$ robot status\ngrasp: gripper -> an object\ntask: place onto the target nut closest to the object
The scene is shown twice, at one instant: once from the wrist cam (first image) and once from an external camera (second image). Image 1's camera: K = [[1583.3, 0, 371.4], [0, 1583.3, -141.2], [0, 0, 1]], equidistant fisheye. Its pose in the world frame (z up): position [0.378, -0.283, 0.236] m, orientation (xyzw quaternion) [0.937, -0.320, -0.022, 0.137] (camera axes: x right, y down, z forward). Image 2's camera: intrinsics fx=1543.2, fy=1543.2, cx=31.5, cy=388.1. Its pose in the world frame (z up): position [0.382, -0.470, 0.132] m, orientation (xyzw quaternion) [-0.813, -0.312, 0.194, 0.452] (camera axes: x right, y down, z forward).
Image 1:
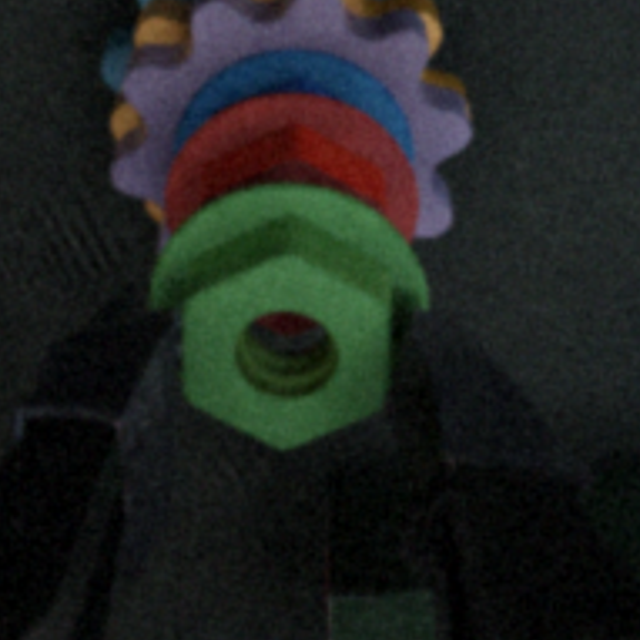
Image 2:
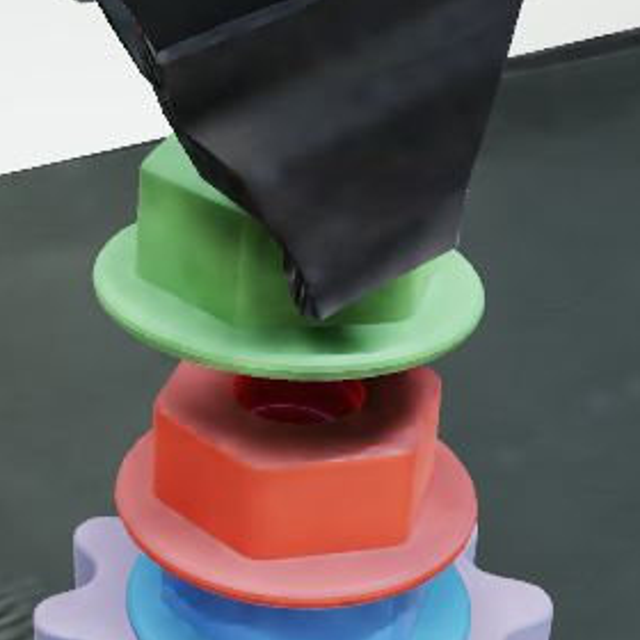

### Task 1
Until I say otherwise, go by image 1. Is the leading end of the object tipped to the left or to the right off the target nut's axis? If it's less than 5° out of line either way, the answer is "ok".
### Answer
ok
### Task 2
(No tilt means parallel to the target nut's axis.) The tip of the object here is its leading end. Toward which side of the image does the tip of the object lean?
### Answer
Right
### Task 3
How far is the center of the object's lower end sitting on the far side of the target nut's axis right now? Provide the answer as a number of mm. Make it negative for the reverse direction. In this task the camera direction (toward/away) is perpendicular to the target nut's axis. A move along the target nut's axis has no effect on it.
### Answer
2
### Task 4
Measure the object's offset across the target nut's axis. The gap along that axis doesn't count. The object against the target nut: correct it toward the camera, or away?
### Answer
toward the camera
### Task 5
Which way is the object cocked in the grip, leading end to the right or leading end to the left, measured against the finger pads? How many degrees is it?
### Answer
Right, 1°
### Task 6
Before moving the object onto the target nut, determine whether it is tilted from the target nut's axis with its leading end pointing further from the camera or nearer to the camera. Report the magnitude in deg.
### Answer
Further, 2°
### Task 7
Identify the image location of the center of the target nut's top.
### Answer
(291, 252)
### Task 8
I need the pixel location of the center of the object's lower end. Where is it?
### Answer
(288, 303)
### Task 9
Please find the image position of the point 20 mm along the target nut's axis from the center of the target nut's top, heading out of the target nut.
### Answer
(292, 335)
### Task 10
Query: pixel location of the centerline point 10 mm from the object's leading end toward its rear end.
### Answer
(286, 343)
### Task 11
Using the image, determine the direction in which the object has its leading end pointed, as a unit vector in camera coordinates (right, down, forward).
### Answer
[-0.02, -0.23, 0.97]
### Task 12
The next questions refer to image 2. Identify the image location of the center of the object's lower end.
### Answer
(284, 293)
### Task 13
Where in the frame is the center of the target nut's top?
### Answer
(298, 386)
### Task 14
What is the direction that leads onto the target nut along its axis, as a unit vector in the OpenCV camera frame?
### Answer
[0.03, 0.86, 0.52]
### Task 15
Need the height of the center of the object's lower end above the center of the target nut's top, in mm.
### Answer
10 mm
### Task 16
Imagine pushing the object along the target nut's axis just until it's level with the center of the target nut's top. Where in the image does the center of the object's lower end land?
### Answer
(279, 386)
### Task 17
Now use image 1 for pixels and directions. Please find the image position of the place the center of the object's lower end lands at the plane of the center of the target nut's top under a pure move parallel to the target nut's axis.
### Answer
(288, 263)
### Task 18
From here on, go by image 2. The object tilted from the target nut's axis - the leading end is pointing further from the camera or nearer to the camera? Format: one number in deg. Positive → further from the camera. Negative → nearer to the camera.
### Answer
-2
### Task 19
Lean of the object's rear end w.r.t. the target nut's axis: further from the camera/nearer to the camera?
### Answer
Further
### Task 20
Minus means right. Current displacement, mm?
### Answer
2 mm
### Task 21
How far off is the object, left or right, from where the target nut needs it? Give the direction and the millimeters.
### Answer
2 mm left
